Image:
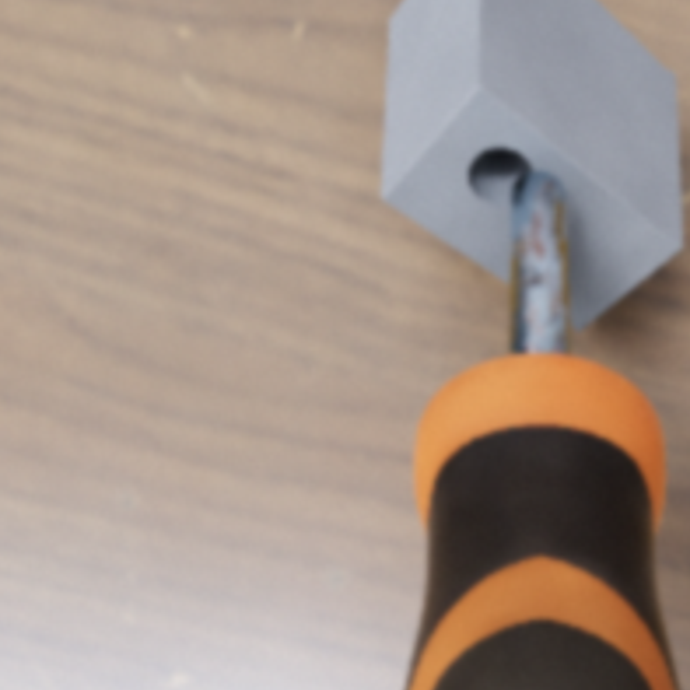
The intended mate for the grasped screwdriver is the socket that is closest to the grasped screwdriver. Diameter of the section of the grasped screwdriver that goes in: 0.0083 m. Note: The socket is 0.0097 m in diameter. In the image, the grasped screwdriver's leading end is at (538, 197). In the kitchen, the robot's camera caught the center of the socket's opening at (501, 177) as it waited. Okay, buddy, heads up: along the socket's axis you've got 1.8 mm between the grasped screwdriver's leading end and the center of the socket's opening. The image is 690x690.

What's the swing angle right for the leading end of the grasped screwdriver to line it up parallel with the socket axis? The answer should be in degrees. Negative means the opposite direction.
0

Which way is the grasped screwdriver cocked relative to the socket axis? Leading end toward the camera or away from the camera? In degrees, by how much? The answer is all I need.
away, 8°

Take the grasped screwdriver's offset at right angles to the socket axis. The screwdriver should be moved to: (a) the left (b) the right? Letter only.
a

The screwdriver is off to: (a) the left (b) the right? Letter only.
b

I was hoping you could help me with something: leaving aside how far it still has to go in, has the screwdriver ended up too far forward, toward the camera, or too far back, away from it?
back

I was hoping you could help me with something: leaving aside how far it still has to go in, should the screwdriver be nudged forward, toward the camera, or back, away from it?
forward

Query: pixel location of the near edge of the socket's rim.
(501, 147)

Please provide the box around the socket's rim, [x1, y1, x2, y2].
[468, 148, 534, 205]

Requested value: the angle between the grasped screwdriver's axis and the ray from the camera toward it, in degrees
35°

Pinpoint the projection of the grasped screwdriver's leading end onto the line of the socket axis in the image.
(501, 187)

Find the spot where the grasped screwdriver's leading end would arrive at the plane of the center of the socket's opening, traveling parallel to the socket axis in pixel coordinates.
(538, 187)
